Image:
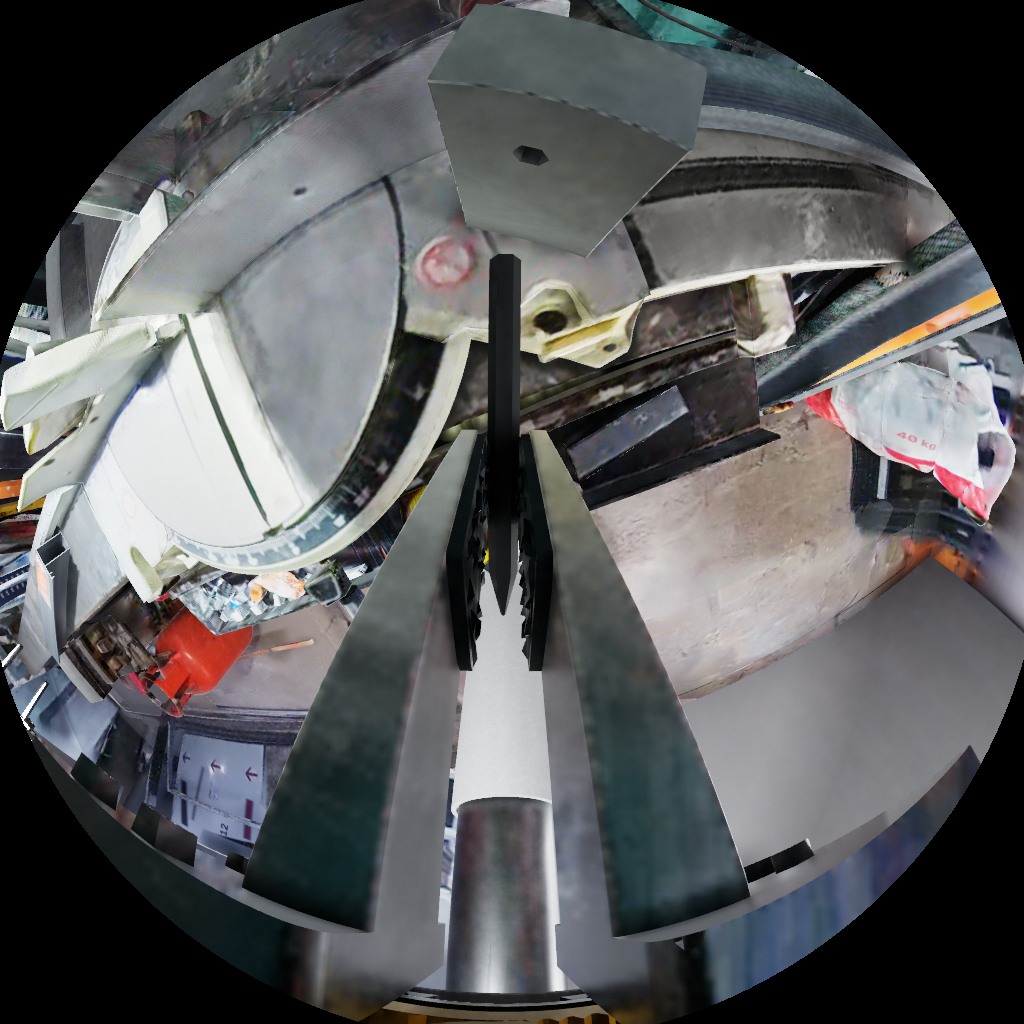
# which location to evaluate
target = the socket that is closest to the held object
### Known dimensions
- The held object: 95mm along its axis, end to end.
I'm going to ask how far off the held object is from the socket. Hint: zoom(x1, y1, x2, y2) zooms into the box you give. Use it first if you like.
zoom(340, 80, 660, 400)
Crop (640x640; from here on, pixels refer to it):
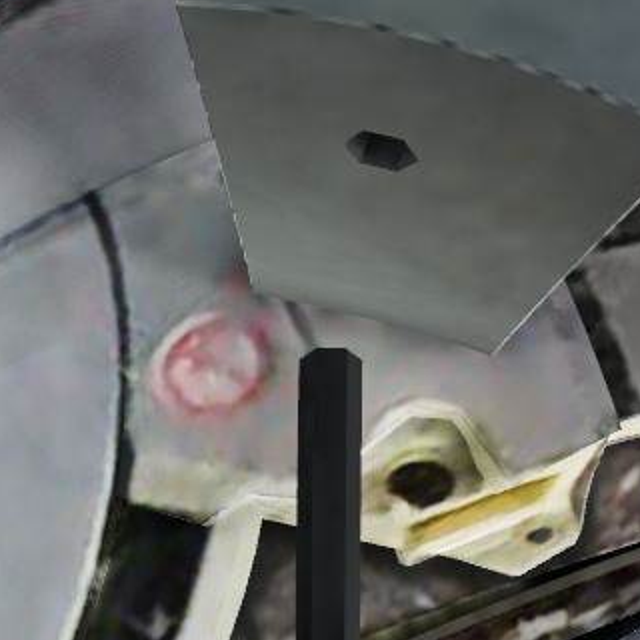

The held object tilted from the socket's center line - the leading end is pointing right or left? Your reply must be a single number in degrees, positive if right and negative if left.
-14

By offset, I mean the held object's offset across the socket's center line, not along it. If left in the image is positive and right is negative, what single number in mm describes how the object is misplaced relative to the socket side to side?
-2.3 mm

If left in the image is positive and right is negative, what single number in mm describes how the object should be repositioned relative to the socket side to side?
+2.3 mm

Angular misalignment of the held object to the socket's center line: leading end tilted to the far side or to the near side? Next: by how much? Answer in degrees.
far side, 9°

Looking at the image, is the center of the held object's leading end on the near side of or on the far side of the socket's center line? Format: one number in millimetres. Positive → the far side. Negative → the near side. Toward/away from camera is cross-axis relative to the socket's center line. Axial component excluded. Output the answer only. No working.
1.9
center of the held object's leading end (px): (330, 357)
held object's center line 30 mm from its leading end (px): (328, 583)
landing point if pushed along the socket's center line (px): (395, 163)
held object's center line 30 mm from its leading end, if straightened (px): (267, 577)
